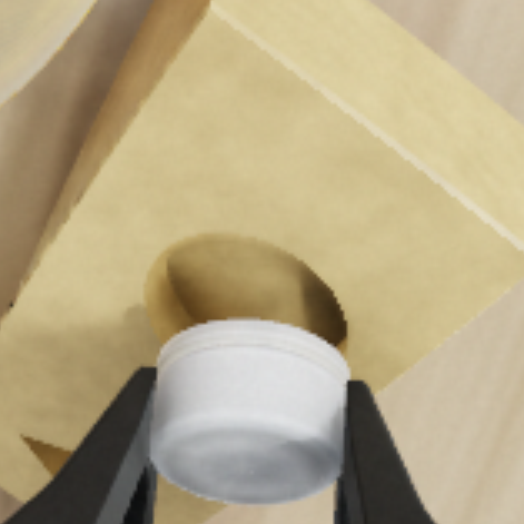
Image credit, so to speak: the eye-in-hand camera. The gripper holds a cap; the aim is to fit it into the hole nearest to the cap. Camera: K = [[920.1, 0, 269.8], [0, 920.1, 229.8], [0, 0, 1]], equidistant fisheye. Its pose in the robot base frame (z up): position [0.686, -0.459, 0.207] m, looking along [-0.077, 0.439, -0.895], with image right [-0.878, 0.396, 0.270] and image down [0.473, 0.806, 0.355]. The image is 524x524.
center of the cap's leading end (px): [252, 376]
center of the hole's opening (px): [243, 321]
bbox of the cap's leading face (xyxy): [156, 318, 350, 423]
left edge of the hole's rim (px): [146, 276]
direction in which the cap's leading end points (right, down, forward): [0.06, -0.75, 0.66]
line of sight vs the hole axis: 45 degrees
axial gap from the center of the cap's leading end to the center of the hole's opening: 7.1 mm
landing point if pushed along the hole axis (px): [266, 345]
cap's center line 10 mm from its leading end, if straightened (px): [232, 421]
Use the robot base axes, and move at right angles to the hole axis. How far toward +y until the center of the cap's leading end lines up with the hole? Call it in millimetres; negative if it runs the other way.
-5.4
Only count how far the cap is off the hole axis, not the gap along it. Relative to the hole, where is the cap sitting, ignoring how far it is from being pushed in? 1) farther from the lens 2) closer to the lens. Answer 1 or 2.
1
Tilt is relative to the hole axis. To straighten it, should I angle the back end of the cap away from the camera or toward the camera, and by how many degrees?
Toward the camera, 8 degrees
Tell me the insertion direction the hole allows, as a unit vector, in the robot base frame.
[-0.58, 0.00, -0.81]
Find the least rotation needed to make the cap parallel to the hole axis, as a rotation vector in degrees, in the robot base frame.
[14, 7, -10]
